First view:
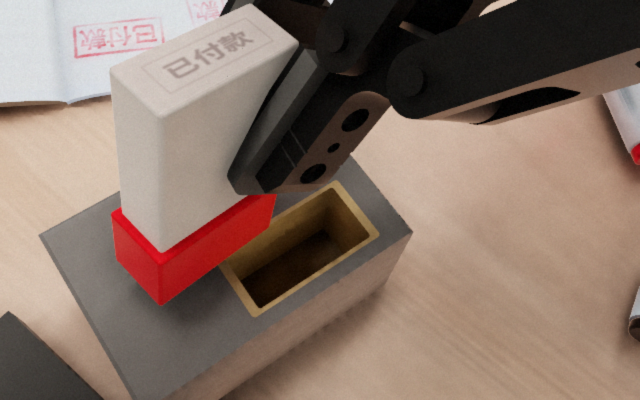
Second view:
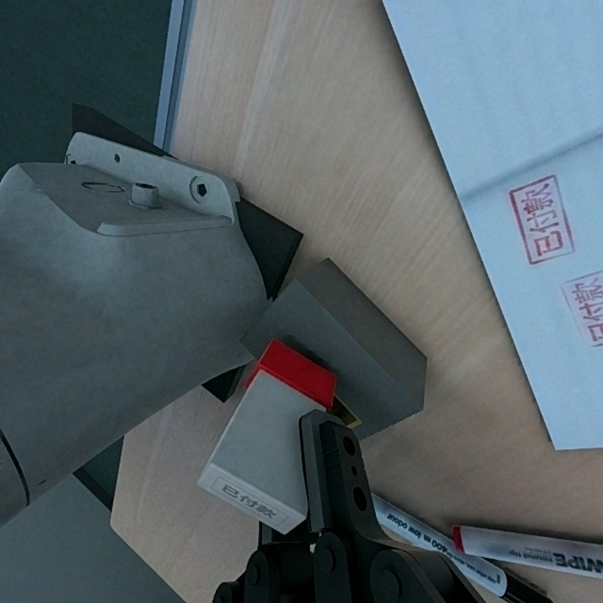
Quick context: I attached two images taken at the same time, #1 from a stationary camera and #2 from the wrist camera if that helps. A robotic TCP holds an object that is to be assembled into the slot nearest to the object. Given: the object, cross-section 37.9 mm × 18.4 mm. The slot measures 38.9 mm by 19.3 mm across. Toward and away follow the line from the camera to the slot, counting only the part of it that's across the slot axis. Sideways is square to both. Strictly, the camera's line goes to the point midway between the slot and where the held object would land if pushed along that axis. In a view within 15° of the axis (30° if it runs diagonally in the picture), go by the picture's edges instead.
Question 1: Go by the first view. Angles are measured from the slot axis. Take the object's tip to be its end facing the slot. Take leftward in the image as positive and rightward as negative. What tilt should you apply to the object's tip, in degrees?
-8°
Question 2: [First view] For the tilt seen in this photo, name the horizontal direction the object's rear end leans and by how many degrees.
Right, 8°
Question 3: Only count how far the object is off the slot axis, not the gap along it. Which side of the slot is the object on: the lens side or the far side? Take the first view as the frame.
the lens side
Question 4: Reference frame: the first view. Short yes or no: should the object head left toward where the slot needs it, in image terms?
No
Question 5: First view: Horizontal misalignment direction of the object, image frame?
left
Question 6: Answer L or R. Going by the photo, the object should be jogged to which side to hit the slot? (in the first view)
R
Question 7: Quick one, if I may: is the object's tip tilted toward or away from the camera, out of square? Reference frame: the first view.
Toward
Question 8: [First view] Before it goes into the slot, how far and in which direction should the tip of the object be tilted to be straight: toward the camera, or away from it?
10° away from the camera
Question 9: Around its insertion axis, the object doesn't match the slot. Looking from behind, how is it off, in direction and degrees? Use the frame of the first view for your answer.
Counter-clockwise by 9°
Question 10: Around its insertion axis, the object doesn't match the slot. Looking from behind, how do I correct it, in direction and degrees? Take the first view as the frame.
Clockwise by 9°
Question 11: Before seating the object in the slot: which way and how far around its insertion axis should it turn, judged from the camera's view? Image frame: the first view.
clockwise 9°
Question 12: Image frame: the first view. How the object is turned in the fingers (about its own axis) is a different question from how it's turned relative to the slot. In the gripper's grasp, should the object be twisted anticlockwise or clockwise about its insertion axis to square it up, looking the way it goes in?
Clockwise
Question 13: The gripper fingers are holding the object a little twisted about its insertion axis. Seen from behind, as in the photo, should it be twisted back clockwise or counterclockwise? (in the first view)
Clockwise
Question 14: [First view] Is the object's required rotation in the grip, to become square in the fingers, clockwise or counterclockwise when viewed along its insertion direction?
Clockwise
